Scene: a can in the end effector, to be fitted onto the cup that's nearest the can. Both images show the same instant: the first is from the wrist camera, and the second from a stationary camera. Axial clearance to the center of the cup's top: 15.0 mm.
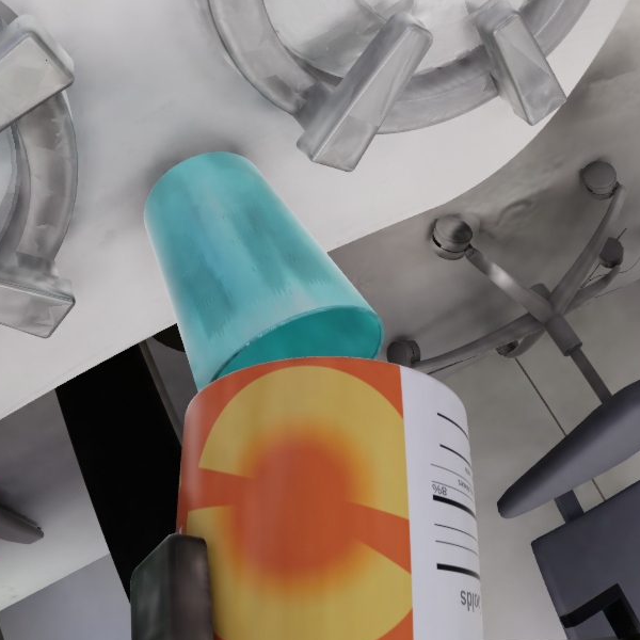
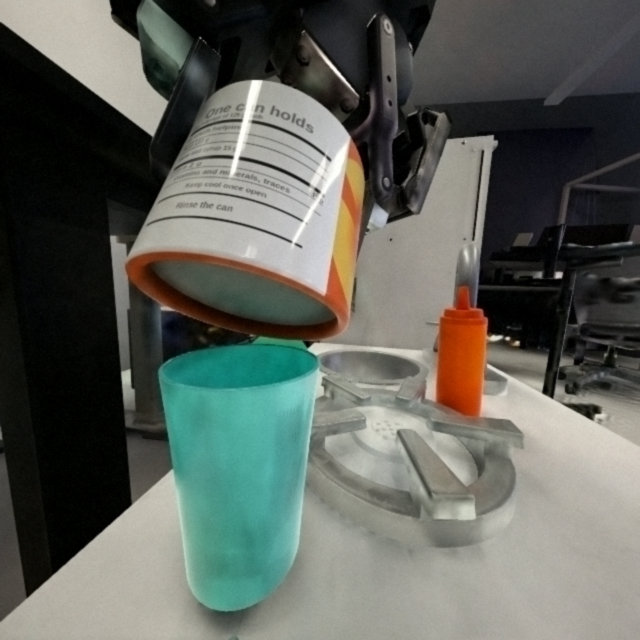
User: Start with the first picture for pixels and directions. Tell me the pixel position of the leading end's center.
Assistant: [325, 424]
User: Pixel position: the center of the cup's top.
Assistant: [297, 375]
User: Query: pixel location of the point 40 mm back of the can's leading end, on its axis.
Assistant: [326, 596]
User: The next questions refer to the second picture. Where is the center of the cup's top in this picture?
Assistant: [247, 359]
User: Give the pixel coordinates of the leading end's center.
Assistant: [248, 314]
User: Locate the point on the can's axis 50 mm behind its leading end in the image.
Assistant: [280, 197]
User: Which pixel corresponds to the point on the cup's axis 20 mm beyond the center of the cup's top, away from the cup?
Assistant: [247, 299]
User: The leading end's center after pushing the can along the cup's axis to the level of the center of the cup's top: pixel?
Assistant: [248, 359]
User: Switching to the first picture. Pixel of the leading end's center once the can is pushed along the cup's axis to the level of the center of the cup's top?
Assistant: [298, 373]
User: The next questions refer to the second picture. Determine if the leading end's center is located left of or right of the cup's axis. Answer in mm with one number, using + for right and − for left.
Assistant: +0.3
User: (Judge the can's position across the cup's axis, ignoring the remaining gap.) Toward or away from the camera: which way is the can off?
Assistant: Toward the camera
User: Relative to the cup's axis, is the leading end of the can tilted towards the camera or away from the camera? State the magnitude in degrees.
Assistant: towards, 22 degrees
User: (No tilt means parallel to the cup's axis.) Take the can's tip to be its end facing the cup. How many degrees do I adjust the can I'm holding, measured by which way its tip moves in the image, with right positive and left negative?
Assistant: 14°
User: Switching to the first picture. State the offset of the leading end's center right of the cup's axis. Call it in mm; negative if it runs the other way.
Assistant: +0.5
